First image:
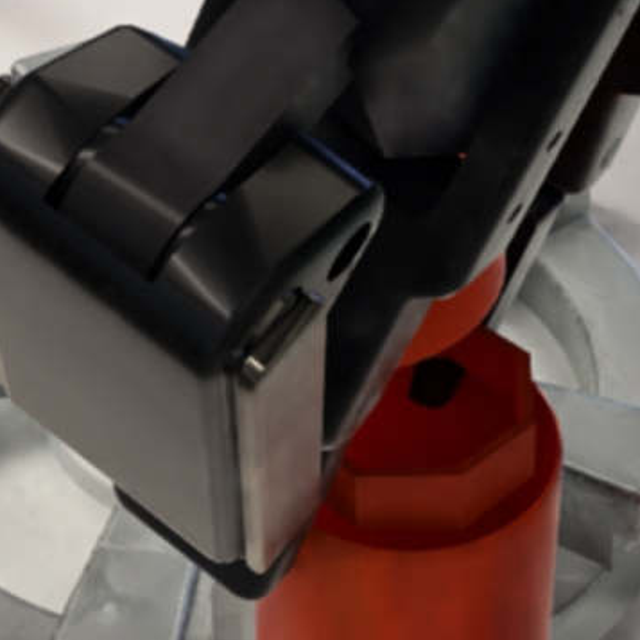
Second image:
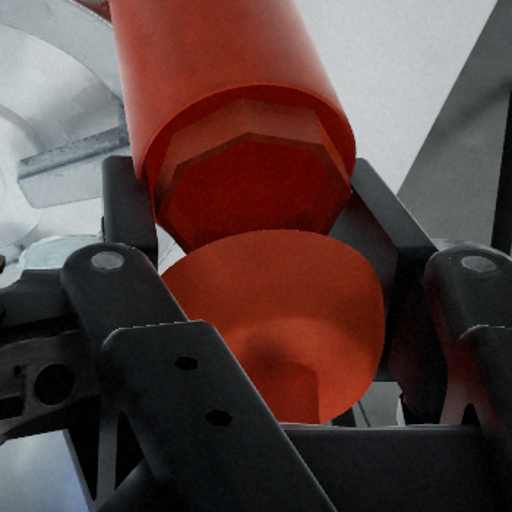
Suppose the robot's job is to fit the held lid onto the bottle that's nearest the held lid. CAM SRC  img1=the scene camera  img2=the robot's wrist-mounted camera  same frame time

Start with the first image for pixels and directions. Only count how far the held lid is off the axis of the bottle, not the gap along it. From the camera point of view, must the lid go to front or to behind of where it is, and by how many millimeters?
To front, 4.4 mm
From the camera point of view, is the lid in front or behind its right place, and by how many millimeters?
Behind, 4.4 mm
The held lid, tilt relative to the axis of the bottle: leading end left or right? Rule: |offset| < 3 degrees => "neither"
neither
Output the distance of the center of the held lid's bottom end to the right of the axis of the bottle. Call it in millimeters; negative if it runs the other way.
-7.0
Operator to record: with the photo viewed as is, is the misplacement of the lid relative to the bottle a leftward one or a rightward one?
Leftward
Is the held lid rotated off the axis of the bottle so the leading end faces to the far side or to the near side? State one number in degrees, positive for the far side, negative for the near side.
1
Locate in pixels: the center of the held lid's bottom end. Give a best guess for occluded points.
(340, 265)
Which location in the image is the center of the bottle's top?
(406, 389)
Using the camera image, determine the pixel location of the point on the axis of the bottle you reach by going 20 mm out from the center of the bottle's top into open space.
(405, 248)
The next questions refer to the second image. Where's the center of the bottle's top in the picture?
(252, 205)
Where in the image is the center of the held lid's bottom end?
(258, 312)
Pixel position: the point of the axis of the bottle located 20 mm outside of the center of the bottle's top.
(272, 306)
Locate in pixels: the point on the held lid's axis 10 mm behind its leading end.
(269, 366)
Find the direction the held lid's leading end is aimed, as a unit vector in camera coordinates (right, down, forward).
[-0.01, -0.70, 0.71]
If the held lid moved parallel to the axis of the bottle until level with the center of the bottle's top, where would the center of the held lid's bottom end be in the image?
(246, 243)
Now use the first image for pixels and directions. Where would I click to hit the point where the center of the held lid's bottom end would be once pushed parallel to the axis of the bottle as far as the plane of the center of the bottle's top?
(343, 363)
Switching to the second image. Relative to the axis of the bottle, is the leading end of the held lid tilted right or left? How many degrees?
Left, 1 degree
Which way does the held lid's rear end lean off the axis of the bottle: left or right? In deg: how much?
Right, 1 degree
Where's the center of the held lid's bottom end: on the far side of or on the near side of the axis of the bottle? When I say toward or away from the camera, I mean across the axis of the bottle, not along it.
Far side
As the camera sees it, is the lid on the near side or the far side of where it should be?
the far side
